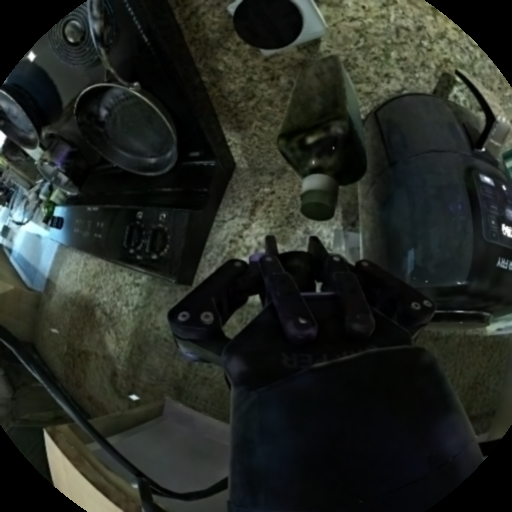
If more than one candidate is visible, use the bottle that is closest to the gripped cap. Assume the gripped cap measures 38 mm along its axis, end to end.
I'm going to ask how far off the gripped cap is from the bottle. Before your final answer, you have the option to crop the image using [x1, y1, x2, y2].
[230, 160, 370, 300]
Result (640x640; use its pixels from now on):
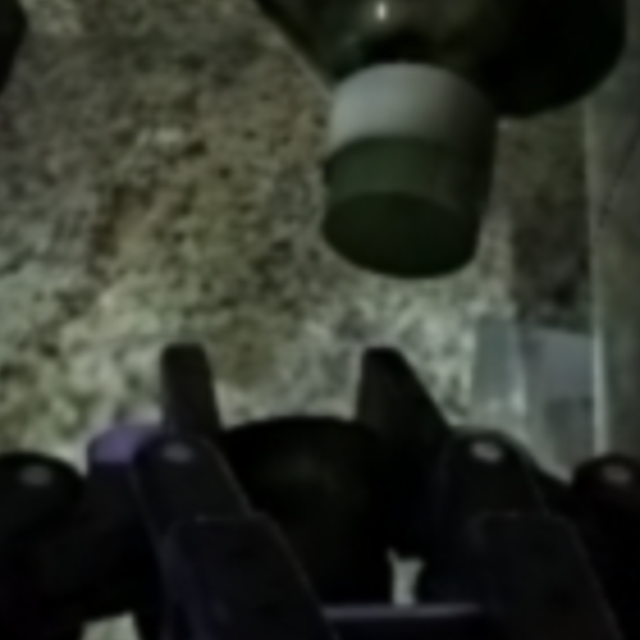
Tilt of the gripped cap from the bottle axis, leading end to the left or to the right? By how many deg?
Left, 14.3 degrees
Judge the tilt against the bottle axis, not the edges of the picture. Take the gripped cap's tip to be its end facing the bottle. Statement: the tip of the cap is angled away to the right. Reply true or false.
false
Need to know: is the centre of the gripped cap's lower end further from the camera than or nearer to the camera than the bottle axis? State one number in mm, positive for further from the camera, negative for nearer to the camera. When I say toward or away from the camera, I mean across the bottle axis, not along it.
10
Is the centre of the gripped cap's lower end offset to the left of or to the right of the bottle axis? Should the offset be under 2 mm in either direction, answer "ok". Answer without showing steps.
Left
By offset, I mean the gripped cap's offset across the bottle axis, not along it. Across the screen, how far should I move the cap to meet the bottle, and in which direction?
12 mm to the right
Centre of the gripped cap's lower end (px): (291, 451)
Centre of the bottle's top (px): (399, 238)
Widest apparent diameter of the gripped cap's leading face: 185 px
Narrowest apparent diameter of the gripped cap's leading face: 65 px
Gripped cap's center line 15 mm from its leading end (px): (296, 538)
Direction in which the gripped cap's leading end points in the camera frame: [0.00, -0.93, 0.37]
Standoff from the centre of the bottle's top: 38 mm
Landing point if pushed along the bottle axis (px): (328, 255)
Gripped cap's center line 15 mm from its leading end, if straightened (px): (273, 537)
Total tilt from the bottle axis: 14.4 degrees
